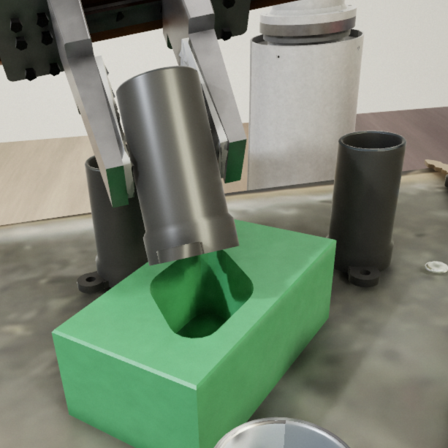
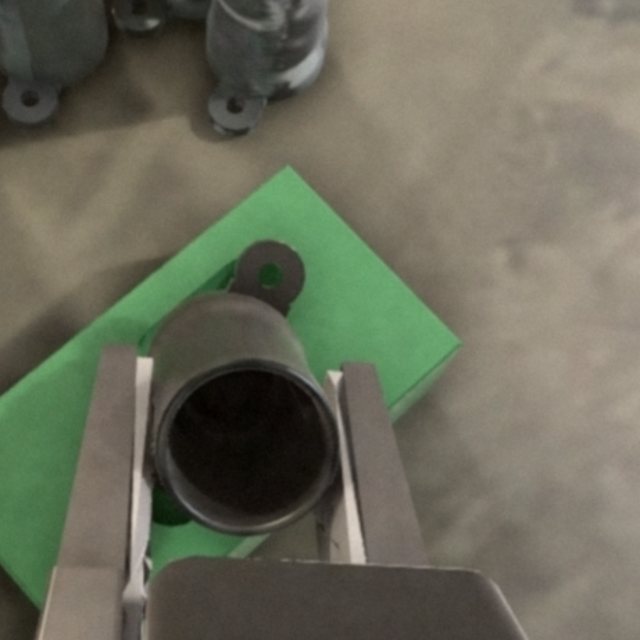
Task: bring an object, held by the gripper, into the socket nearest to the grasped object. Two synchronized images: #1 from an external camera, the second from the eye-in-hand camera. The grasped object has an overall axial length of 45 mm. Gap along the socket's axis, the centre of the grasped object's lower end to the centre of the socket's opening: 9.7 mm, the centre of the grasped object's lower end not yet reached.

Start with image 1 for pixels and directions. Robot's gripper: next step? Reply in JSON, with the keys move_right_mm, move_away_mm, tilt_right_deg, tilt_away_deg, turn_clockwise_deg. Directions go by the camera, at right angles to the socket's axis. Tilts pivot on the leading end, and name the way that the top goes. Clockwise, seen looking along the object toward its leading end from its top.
{"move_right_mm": 1.5, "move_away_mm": 0.6, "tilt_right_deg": 10, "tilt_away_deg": -27, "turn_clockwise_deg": 0}
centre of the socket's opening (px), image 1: x=200, y=286
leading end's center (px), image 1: x=193, y=255
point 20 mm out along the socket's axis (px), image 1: x=198, y=217
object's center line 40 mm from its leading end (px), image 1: x=160, y=101
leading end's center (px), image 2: x=224, y=367
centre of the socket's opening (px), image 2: x=213, y=386
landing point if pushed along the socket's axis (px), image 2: x=222, y=385
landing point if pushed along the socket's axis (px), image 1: x=195, y=287
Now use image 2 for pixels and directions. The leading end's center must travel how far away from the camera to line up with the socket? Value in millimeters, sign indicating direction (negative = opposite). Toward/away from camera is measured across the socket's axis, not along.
-0.3
